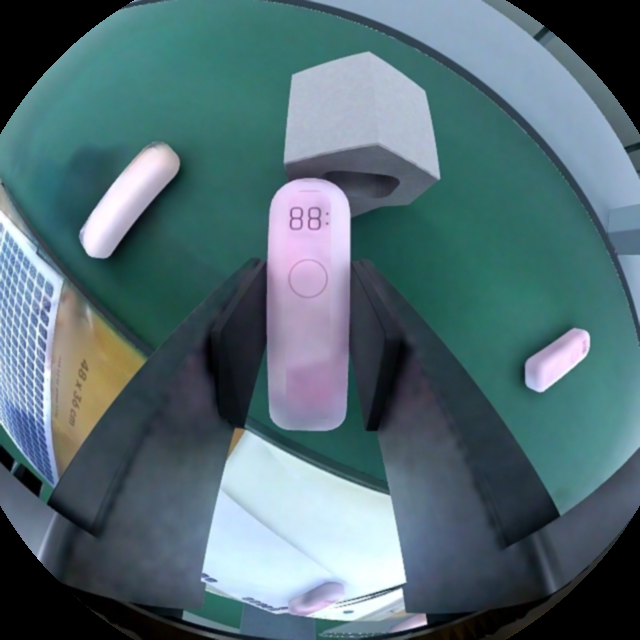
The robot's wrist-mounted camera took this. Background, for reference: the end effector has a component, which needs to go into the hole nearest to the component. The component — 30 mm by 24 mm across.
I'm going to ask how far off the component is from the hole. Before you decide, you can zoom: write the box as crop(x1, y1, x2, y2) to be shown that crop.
crop(140, 160, 480, 500)
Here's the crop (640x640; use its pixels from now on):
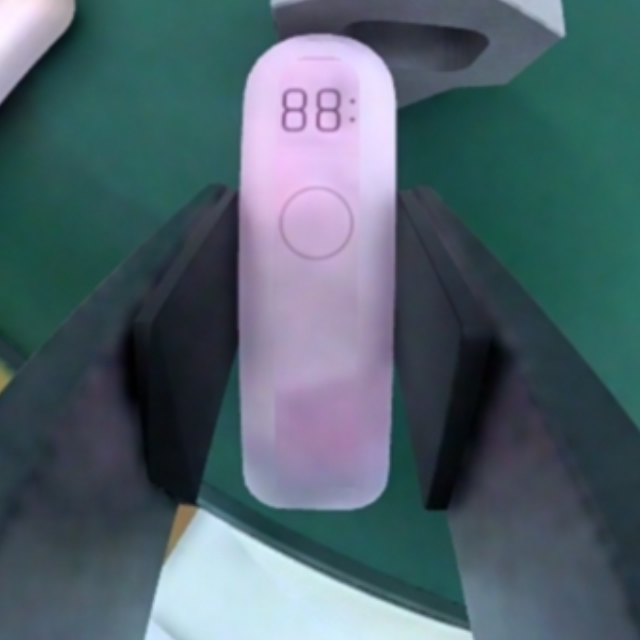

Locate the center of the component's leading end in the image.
[321, 48]

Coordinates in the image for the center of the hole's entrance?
[410, 48]

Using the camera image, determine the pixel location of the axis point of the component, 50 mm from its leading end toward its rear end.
[317, 280]

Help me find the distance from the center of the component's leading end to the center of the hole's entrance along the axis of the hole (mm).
2.1 mm

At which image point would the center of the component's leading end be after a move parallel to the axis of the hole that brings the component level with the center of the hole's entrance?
[321, 40]

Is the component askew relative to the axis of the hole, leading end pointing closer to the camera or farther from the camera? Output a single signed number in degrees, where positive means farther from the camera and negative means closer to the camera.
2

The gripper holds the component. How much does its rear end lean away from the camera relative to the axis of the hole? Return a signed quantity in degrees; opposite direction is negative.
-2

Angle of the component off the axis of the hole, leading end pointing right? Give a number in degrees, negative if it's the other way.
-1

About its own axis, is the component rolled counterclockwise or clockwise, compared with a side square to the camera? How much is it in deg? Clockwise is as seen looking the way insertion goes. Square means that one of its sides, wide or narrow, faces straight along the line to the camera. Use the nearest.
Counterclockwise, 1°

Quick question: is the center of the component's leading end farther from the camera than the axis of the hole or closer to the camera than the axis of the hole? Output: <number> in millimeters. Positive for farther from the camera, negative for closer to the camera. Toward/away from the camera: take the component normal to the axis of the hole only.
-3.8
